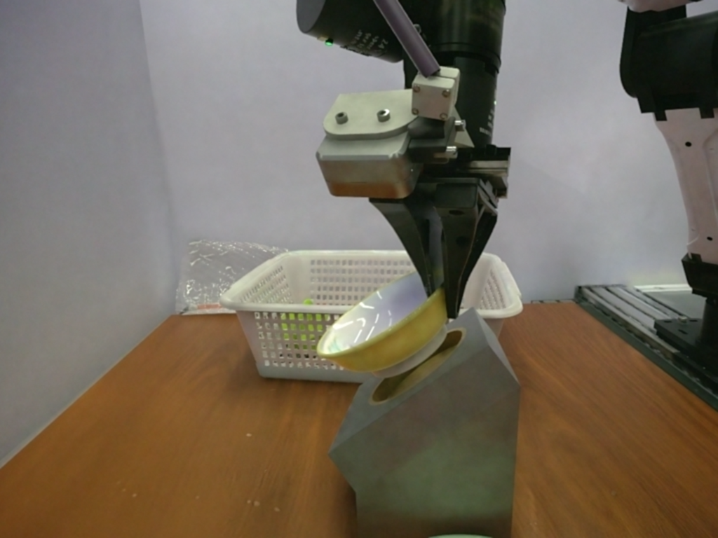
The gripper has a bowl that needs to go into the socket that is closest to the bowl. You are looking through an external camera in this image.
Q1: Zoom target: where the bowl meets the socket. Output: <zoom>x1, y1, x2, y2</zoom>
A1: <zoom>350, 240, 520, 410</zoom>
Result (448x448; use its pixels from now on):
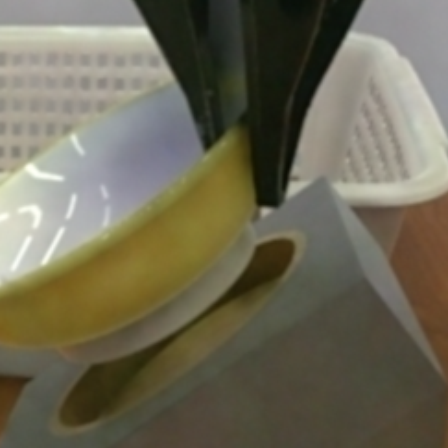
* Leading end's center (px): (156, 290)
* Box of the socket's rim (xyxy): [58, 238, 295, 426]
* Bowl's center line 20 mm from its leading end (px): (121, 236)
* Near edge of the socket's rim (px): (197, 359)
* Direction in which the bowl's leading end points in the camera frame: [0.54, 0.83, 0.16]
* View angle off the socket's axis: 77°
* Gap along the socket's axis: 0.0131 m
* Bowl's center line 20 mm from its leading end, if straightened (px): (116, 236)
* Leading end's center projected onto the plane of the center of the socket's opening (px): (183, 325)
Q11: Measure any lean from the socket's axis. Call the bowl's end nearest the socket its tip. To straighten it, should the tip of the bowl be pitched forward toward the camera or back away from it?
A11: The tip should be pitched forward toward the camera.
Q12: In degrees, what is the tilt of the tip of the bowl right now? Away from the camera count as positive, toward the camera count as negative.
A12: +10°
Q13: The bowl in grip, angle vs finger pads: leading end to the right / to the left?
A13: Right
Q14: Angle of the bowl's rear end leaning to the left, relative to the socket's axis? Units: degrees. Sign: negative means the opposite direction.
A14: -4
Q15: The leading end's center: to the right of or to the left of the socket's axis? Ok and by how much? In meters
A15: 0.0027 m right
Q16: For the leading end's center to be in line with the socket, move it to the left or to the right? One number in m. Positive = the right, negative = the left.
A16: -0.0027
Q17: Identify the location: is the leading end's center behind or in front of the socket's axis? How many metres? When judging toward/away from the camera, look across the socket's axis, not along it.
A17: Can't tell exactly from this view: probably between 0.0080 m in front and 0.0030 m behind. A closer look or another angle would help.
